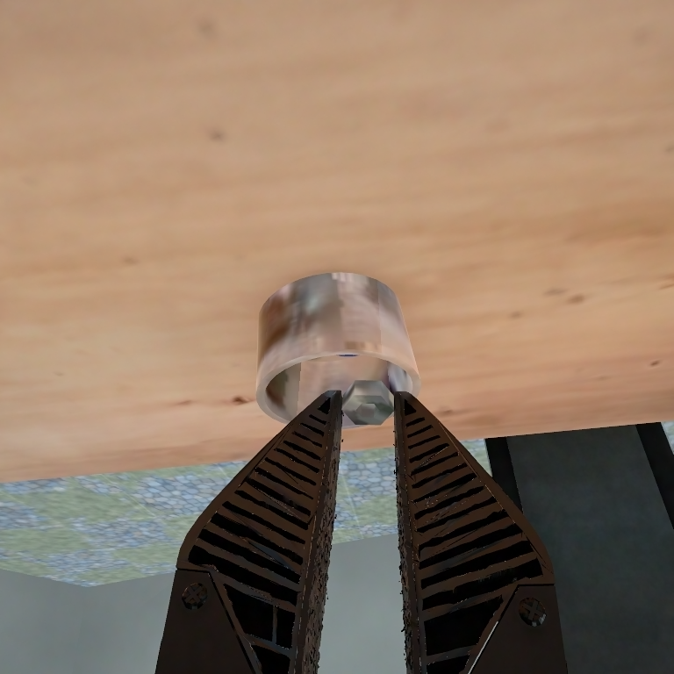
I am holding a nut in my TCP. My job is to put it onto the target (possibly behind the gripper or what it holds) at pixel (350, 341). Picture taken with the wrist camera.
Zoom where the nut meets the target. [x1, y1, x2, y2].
[270, 290, 440, 460]
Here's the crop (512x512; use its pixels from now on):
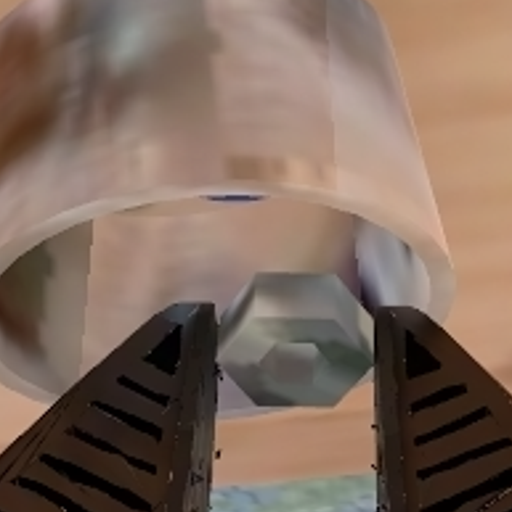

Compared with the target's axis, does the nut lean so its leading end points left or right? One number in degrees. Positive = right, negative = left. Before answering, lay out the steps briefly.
Leading end at x=296, y=318
10 mm back along its center line: x=292, y=411
If it were straight, that would be at x=305, y=426
The difference has a component of 11.9 px left
At about 12.38 px/mm, that's 11.9 / 12.38 = 1.0 mm
Its rear end leans asin(1.0 / 10) = 6° that way, so its leading end points right
Answer: 6

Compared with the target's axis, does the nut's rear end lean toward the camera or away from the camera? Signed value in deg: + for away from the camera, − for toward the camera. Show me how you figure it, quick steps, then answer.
If it were straight, the nut would be seen about 62° from end-on
It's seen about 48° from end-on
Its rear end leans 62 - 48 = 14° toward the camera, so its leading end points away from the camera
Answer: -14

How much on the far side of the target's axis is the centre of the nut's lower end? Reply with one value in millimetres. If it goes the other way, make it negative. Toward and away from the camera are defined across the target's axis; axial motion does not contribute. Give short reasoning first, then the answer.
Leading end at x=296, y=318, target at x=243, y=156
Gap along the axis ≈ 17.2 mm
Pushed straight on, it lands at x=280, y=150
Its miss has a component of 2.4 px toward the camera
Scale that way ≈ 6.08 px/mm
Offset = 2.4 / 6.08 = 0.4 mm
Answer: -0.4
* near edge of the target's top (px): x=238, y=105
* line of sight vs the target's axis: 57 deg
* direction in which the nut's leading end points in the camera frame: [0.07, -0.67, 0.74]
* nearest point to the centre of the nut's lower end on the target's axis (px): x=256, y=324
